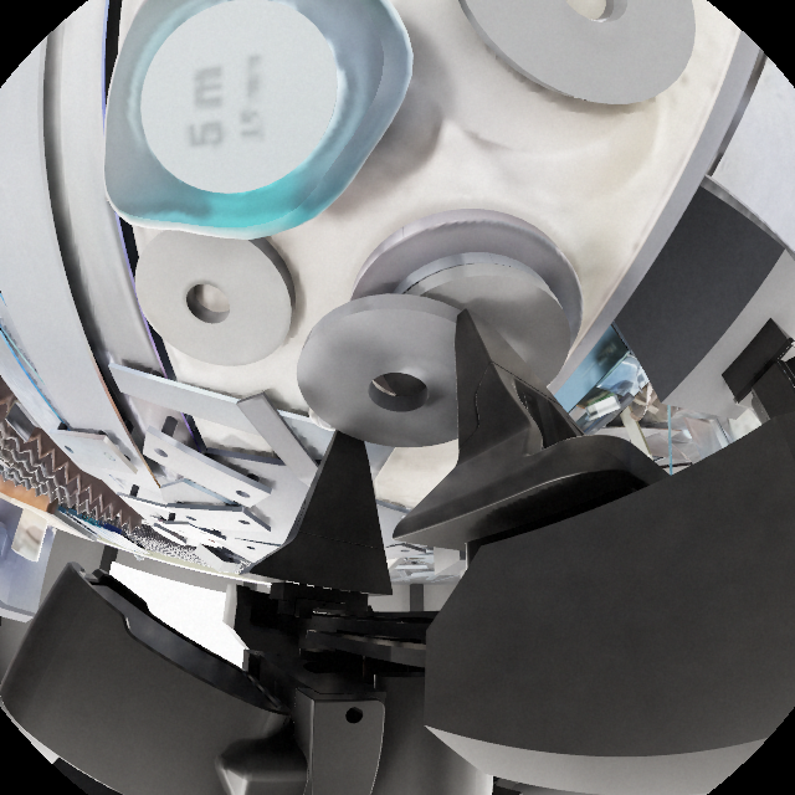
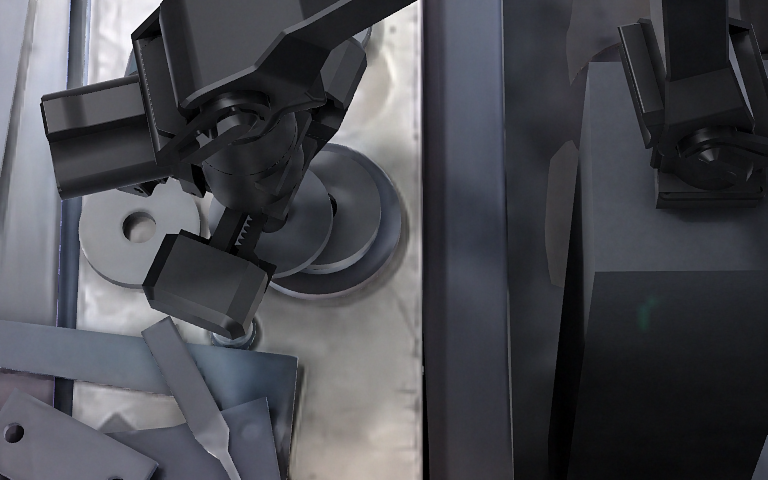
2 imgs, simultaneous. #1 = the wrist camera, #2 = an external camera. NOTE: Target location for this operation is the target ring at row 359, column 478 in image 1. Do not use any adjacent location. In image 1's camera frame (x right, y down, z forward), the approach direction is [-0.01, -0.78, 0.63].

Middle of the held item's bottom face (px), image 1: [399, 377]
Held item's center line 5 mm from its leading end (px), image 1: [398, 388]
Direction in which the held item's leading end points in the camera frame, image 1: [0.08, -0.77, 0.63]
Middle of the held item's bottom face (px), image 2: [271, 220]
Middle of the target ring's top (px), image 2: [319, 207]
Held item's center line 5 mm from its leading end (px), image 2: [270, 217]
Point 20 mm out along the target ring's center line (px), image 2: [317, 194]
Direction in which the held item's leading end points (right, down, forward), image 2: [0.11, 0.35, 0.93]
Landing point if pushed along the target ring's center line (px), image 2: [272, 223]
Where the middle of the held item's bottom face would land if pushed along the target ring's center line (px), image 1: [399, 367]

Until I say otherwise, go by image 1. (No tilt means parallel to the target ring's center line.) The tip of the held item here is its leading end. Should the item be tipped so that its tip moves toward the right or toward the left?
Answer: Its tip should move toward the left.

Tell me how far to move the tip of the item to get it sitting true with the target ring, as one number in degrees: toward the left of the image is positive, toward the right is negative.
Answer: 5°

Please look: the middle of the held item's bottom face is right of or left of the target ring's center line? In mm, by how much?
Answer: Left, 29.9 mm

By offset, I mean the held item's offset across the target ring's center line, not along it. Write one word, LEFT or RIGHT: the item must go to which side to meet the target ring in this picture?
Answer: RIGHT
